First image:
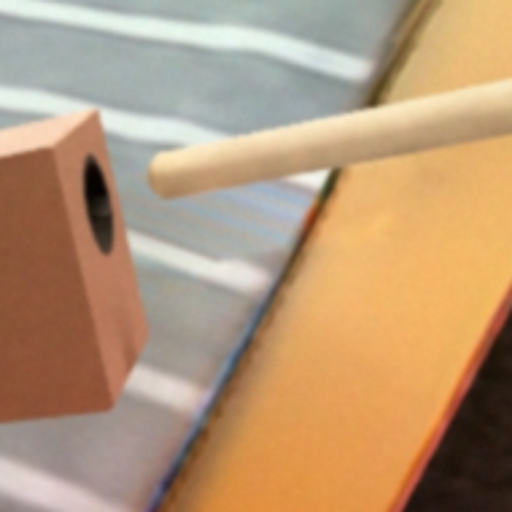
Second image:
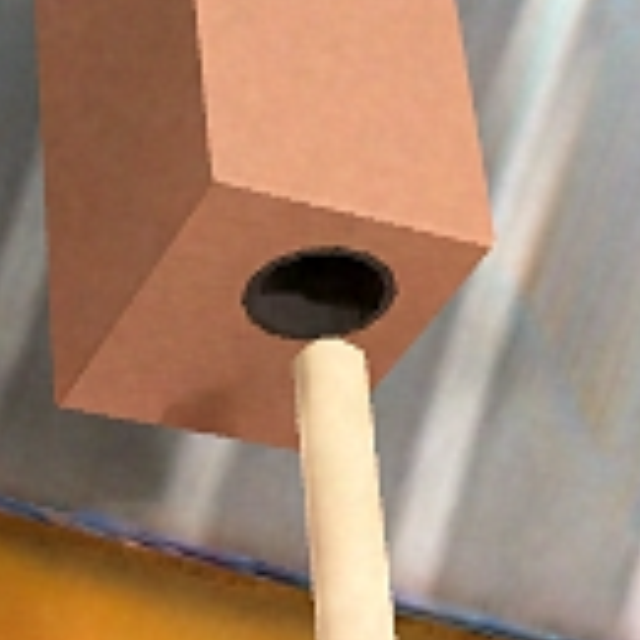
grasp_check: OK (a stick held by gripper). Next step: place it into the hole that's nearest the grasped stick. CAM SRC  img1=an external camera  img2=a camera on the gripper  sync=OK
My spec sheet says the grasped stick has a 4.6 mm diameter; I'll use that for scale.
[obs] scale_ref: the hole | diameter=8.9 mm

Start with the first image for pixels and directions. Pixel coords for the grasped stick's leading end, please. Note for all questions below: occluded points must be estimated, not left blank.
(151, 178)

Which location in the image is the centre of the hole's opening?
(98, 204)

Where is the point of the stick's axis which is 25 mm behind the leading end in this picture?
(437, 121)

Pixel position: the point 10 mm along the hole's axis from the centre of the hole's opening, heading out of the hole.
(199, 185)

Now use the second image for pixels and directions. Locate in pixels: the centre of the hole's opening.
(319, 295)

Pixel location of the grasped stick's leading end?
(328, 349)

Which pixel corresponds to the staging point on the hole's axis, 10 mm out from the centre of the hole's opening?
(334, 420)

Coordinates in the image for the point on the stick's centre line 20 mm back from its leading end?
(354, 618)

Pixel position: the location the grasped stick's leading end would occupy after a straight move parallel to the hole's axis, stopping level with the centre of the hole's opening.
(319, 277)

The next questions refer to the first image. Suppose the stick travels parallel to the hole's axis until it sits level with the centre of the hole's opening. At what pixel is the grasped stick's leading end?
(93, 190)

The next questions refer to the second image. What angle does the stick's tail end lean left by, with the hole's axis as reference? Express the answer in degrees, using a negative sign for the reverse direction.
1

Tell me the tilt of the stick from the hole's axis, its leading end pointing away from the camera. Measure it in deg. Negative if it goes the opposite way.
1

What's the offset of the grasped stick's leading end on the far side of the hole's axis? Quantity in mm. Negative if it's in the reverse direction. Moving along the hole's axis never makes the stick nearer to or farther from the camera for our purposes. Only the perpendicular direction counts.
-1.9

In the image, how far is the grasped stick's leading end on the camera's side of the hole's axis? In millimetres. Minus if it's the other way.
1.9
